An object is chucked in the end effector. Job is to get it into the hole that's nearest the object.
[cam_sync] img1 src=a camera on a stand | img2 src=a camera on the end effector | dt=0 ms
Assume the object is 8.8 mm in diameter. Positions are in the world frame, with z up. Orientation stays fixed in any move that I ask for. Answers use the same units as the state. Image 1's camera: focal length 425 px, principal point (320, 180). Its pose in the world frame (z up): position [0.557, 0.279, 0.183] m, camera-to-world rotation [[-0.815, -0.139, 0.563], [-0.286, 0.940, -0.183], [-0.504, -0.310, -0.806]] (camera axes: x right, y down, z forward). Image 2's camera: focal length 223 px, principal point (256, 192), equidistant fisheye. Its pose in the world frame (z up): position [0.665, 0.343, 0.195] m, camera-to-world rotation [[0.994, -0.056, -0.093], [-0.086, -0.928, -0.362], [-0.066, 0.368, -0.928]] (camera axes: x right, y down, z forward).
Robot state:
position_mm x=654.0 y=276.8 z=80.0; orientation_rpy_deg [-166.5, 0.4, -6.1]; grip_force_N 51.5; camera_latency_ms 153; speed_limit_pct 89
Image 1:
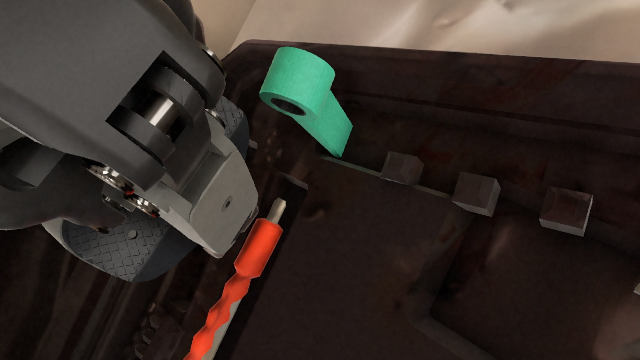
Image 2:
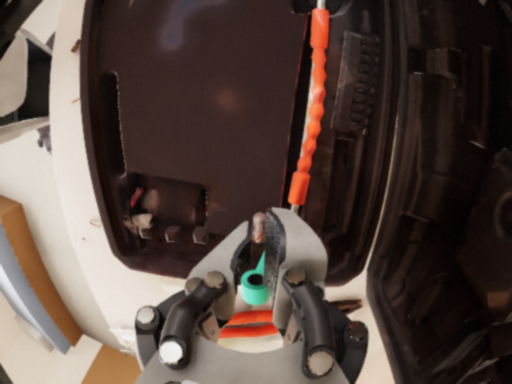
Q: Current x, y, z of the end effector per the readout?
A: x=654.0 y=276.8 z=80.0

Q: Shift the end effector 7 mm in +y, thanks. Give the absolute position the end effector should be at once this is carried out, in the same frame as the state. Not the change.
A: x=654.0 y=283.8 z=80.0
